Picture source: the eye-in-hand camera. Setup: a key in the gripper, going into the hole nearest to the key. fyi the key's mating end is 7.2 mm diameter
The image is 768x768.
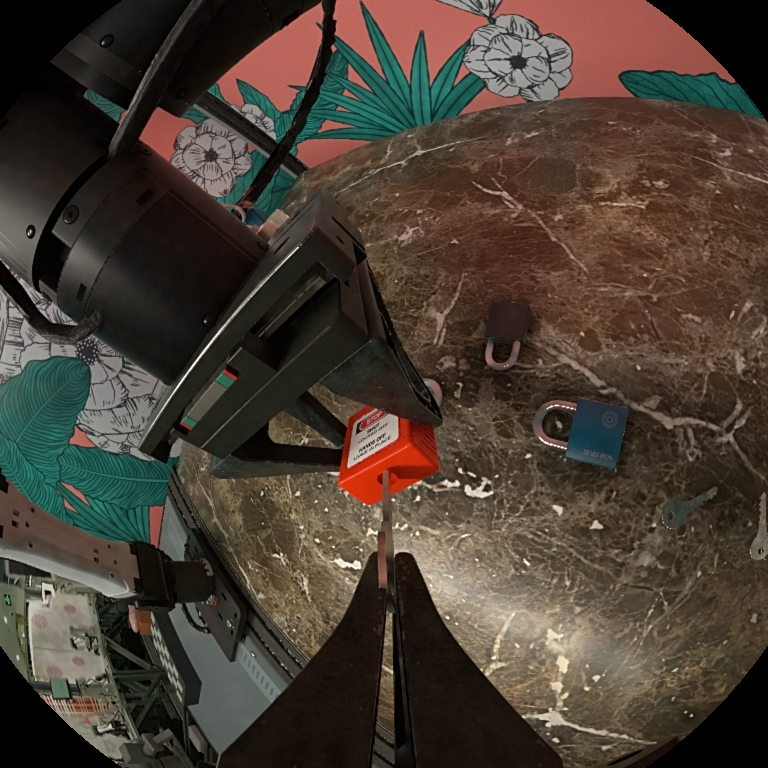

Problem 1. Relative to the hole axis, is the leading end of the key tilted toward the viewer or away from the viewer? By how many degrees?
away, 7°
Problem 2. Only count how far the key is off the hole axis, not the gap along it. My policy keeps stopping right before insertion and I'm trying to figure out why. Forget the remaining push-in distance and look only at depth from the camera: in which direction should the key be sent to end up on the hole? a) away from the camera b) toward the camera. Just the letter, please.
a
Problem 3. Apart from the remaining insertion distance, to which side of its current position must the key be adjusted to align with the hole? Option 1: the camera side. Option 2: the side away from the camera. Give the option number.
2
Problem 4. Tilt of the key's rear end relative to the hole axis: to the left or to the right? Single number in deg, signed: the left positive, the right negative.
-1
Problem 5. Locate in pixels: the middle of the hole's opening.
(387, 479)
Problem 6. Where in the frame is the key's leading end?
(386, 473)
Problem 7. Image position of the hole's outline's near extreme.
(387, 472)
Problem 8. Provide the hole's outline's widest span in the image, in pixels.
21 px
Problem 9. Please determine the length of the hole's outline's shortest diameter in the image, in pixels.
13 px
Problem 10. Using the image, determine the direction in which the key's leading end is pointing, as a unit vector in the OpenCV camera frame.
[0.00, -0.42, 0.91]
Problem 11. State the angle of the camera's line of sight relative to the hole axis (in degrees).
49°
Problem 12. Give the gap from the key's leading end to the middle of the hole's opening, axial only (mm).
1.3 mm
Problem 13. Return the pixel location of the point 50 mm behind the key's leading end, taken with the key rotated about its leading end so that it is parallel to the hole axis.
(384, 596)
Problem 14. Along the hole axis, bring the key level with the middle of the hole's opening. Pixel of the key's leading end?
(387, 470)
